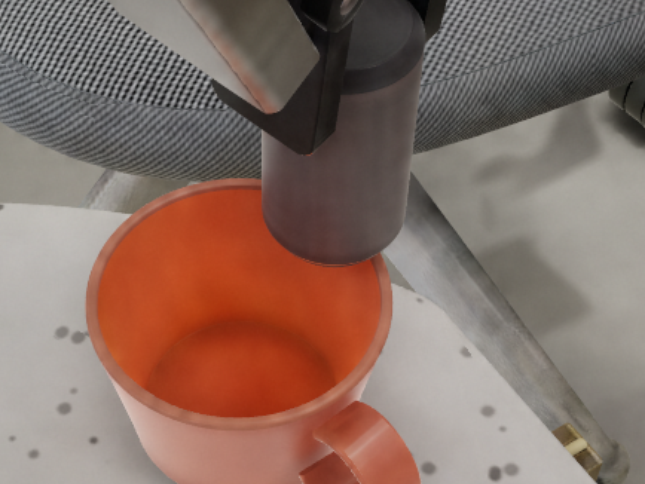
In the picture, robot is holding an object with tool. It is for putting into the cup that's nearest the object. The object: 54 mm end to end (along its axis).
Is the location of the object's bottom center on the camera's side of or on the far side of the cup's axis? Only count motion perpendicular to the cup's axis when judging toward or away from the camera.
far side

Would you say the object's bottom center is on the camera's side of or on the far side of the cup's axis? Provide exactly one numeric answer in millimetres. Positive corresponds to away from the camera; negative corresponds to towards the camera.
18.3

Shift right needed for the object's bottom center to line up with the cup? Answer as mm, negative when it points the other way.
-18.0

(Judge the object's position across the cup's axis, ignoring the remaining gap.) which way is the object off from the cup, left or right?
right

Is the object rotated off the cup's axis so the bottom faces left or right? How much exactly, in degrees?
0°

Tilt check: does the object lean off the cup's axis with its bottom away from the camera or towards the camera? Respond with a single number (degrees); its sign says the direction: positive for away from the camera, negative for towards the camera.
0

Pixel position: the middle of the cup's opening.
[238, 294]

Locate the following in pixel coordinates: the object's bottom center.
[332, 219]

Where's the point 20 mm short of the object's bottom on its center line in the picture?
[336, 151]

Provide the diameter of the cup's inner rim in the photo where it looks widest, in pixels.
284

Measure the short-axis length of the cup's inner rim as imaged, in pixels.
230

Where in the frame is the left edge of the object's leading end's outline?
[269, 218]

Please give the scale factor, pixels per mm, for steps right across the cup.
5.3

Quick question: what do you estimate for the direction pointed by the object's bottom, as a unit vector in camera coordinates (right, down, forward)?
[0.02, 0.61, 0.79]

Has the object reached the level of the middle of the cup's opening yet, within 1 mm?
yes

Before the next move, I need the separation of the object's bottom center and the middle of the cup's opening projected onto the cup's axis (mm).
0.1

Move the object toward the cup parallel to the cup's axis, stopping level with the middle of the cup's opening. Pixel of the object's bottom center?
[332, 219]

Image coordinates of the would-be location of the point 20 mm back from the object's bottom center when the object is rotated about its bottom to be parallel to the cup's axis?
[336, 152]
